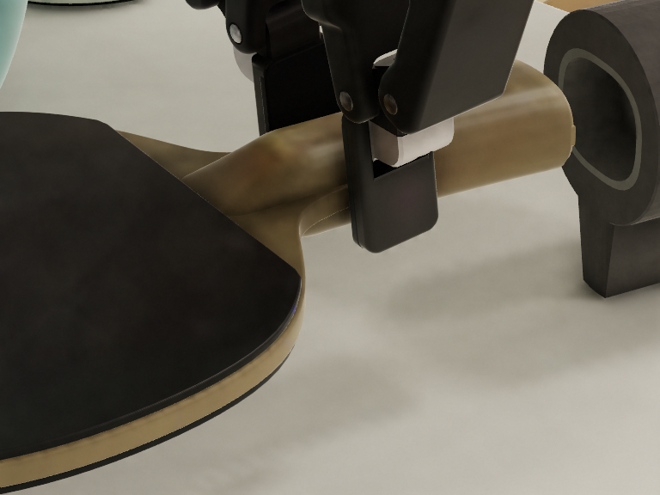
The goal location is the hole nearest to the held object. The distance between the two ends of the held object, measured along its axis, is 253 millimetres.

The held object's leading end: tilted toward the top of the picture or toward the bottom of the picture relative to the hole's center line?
Up
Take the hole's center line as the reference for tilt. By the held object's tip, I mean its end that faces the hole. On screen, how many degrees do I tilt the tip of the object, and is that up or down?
2.2°, down
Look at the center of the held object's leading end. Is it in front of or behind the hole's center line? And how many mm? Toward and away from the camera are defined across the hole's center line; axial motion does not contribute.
14.8 mm in front
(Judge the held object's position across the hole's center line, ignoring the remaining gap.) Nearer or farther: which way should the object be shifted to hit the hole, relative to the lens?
Farther
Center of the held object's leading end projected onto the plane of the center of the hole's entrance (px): x=620, y=91
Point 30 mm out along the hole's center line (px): x=501, y=143
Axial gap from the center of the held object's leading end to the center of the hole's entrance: 25.0 mm
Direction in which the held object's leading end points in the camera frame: [0.84, -0.26, 0.48]
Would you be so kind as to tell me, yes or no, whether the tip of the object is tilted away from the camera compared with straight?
Yes
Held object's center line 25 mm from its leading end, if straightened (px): x=452, y=132
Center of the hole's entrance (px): x=598, y=119
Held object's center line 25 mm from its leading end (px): x=459, y=134
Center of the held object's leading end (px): x=537, y=111
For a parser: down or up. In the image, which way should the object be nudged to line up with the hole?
down
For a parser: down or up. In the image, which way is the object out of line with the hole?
up
